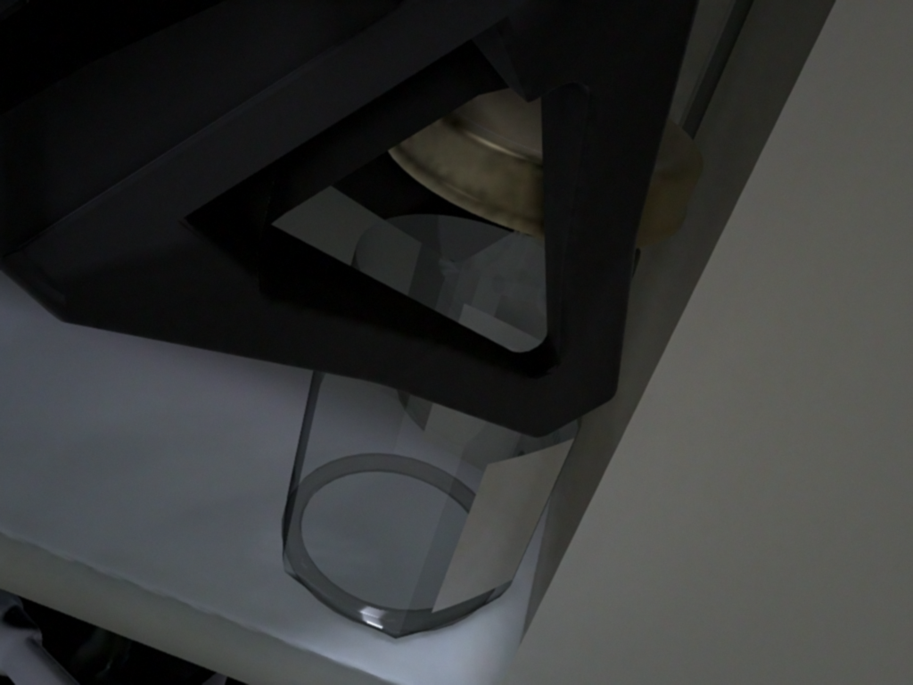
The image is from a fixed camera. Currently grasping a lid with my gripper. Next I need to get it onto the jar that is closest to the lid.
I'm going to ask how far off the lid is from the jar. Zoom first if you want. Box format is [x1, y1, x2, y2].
[190, 0, 660, 470]
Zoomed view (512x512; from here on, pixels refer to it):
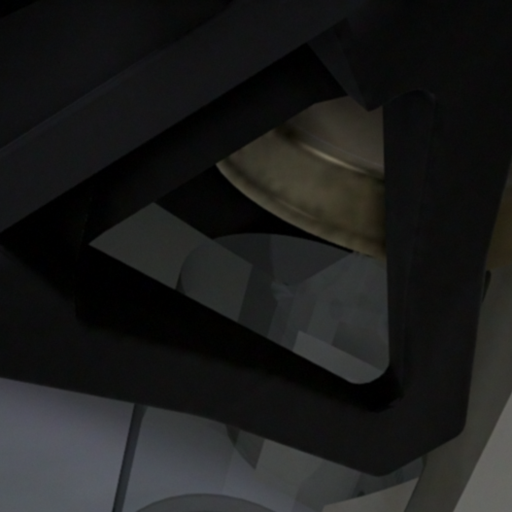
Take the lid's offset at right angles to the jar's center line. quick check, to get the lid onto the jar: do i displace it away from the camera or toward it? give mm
away from the camera, 1 mm
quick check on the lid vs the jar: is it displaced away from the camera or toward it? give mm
toward the camera, 1 mm
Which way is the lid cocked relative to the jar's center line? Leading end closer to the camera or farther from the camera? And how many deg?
Farther, 1 degree
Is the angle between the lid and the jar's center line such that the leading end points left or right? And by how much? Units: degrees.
Left, 1 degree
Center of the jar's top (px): [313, 298]
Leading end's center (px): [374, 180]
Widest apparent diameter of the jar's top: 271 px
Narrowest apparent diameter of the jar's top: 129 px
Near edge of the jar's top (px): [289, 367]
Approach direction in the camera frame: [-0.26, 0.80, 0.54]
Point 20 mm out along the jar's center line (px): [351, 178]
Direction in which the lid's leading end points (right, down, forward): [-0.26, 0.79, 0.55]
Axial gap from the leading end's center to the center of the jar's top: 0.021 m
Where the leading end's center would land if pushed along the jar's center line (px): [331, 308]
